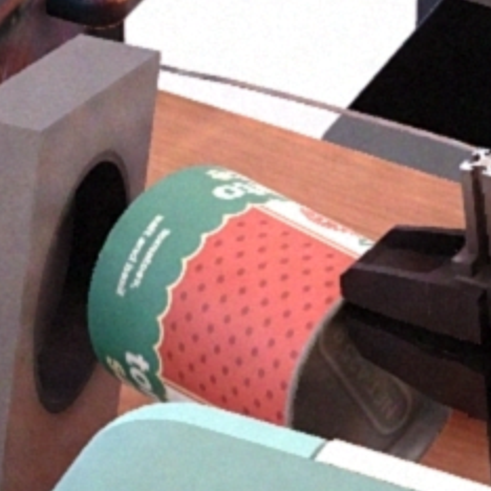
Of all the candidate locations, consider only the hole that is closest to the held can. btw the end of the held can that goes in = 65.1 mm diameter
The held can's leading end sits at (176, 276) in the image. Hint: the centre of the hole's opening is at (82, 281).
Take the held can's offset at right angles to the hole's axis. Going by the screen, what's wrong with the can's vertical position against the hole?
It's high

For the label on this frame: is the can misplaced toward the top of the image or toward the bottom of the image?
Top

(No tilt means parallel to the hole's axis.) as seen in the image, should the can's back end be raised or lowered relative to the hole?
it should be raised.

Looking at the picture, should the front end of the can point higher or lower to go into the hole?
lower

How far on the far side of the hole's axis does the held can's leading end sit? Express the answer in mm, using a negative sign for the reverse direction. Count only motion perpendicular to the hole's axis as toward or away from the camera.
-1

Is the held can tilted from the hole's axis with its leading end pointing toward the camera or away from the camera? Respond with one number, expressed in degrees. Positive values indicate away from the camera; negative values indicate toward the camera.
26

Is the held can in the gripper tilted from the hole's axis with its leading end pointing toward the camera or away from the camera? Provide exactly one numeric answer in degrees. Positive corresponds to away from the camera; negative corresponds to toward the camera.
26

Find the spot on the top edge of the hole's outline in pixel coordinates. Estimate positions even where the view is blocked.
(110, 160)

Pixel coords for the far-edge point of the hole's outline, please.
(118, 289)

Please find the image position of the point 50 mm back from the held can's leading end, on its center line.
(300, 341)

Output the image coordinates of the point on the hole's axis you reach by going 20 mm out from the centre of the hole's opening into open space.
(150, 297)

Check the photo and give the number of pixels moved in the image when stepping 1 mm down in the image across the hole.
3.6

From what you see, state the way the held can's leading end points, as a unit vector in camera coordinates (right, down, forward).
[-0.67, -0.32, 0.67]

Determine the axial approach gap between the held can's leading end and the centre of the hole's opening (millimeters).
26 mm

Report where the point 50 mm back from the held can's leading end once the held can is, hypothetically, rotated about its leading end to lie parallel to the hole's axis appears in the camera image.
(349, 315)

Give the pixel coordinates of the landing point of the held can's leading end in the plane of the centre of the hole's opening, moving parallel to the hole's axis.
(87, 256)
